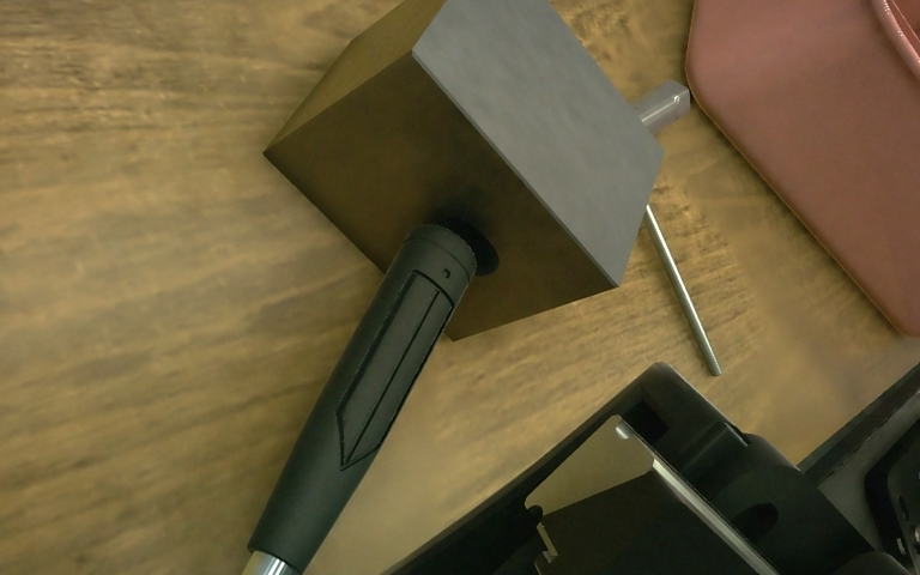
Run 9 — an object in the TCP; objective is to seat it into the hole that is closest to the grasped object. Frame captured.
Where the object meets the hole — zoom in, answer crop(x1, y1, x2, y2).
crop(280, 170, 590, 480)
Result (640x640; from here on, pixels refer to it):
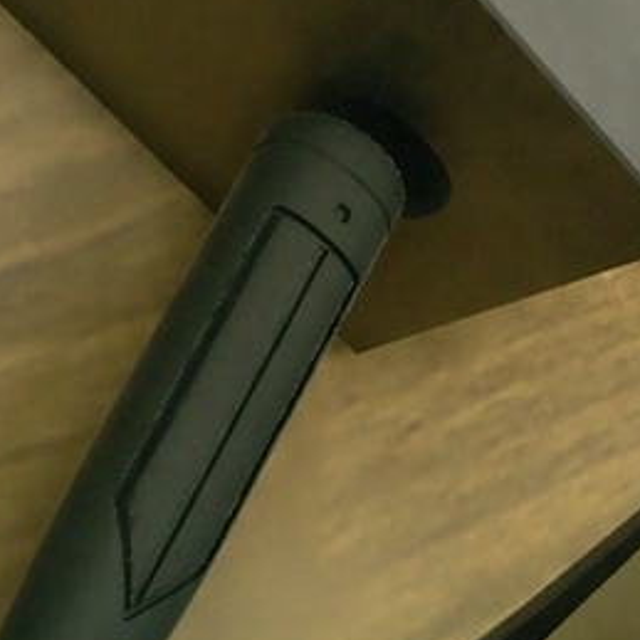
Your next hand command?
Swing the object's rear end 7° towards the camera, pivoting on its leading end. Move the object 4 mm right. Then push it straight in.
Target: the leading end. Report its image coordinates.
(342, 154)
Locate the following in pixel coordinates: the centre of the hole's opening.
(379, 159)
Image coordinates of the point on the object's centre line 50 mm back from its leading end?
(144, 514)
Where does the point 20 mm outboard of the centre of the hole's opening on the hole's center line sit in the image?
(316, 282)
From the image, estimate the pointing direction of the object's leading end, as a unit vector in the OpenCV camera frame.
[0.40, -0.76, 0.52]
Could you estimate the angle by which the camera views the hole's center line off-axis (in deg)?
49°
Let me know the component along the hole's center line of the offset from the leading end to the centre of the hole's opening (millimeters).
2 mm
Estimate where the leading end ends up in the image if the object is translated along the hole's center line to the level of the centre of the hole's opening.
(348, 142)
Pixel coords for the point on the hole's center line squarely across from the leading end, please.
(373, 171)
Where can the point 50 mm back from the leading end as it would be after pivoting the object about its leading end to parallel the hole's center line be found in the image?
(162, 494)
